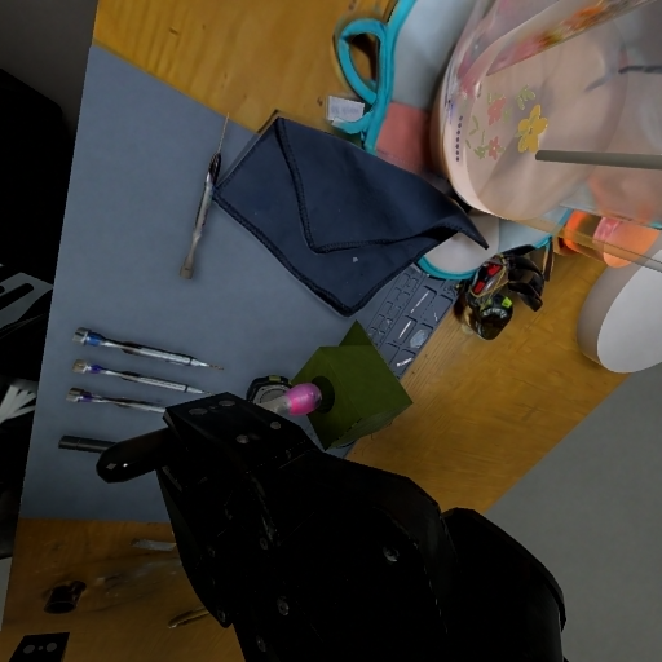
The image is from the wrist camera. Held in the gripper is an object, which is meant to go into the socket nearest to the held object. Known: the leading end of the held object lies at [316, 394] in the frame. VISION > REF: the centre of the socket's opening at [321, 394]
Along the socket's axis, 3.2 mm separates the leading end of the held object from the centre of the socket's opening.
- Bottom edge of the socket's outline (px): [324, 413]
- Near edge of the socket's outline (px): [334, 392]
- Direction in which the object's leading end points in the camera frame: [0.58, -0.04, 0.81]
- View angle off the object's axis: 40.8°
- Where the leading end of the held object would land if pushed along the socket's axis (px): [320, 393]
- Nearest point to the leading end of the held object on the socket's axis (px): [317, 395]
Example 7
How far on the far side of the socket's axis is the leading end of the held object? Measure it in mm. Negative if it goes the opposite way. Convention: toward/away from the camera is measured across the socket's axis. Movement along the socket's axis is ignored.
+0.6
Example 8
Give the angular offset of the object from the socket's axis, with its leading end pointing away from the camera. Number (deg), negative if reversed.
+6.6
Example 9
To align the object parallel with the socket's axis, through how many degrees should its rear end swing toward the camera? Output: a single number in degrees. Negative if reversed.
-6.6
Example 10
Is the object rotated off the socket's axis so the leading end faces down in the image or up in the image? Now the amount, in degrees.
Up, 6.1°
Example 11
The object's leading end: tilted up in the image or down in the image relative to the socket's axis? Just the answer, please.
Up
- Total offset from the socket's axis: 0.8 mm
